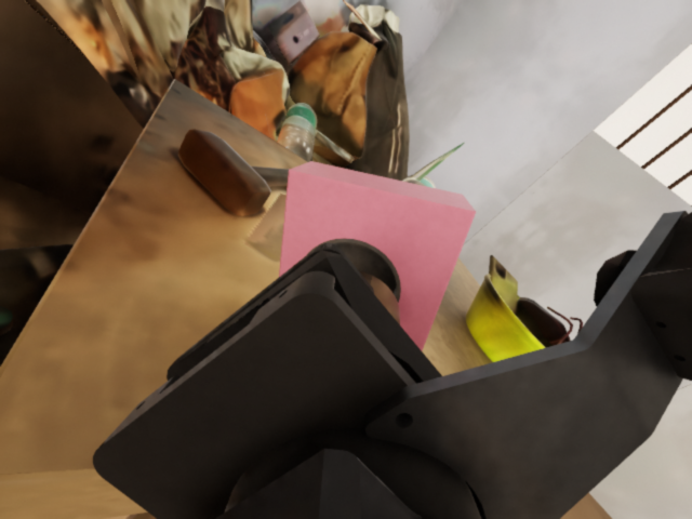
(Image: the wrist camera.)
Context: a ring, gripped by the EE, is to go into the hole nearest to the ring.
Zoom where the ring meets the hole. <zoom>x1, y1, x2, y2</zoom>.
<zoom>240, 200, 460, 420</zoom>
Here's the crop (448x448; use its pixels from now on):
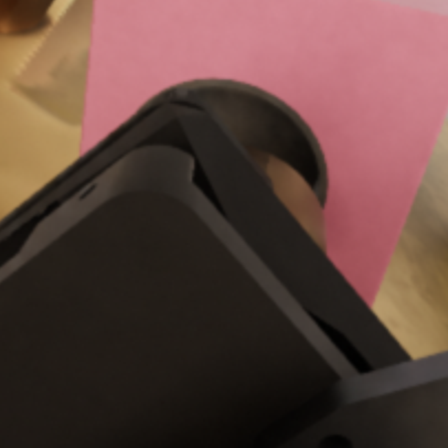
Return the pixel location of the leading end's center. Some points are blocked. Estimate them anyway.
[226, 230]
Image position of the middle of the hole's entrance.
[219, 178]
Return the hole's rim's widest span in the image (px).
197
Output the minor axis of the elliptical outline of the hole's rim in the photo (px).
169
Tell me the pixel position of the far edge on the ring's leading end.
[201, 302]
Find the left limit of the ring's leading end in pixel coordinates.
[133, 199]
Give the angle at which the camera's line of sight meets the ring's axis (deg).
35
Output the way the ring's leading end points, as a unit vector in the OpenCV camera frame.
[0.17, -0.40, 0.90]
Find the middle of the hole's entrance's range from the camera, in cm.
17.9 cm
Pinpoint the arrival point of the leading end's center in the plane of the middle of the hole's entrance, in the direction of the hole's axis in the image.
[232, 209]
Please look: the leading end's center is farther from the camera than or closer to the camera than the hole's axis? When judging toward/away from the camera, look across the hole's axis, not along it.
farther
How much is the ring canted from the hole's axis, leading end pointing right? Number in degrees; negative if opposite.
-1
